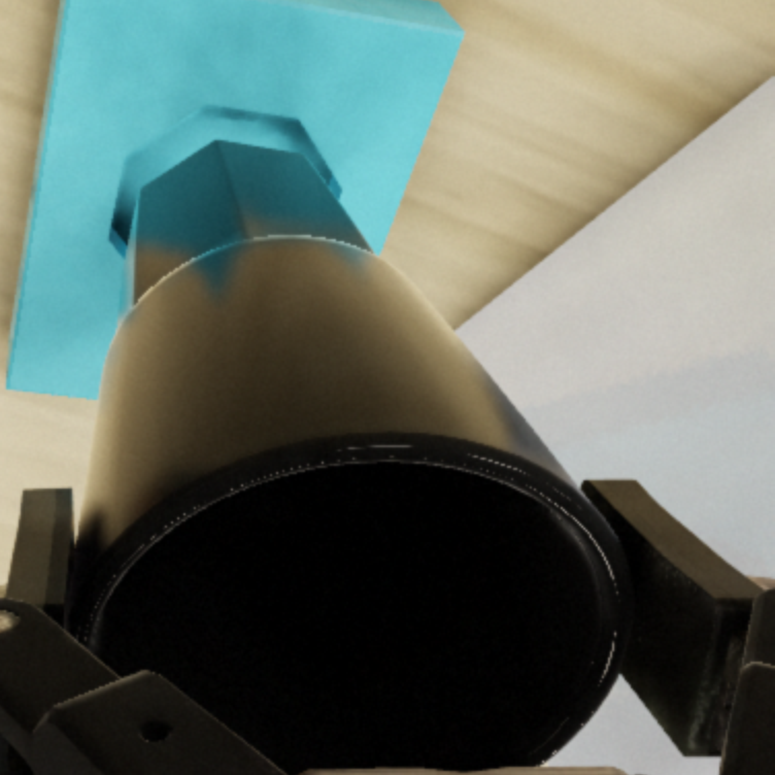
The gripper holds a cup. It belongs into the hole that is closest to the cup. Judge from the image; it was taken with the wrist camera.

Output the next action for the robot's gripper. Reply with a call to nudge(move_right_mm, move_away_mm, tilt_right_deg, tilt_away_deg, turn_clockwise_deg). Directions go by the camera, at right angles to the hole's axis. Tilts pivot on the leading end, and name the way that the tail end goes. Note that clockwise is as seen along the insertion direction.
nudge(-0.3, 6.6, 0, 4, 0)
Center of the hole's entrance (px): (224, 214)
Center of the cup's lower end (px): (233, 244)
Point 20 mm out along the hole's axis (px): (234, 253)
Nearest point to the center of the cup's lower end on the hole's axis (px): (238, 267)
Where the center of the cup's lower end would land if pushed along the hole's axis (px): (219, 192)
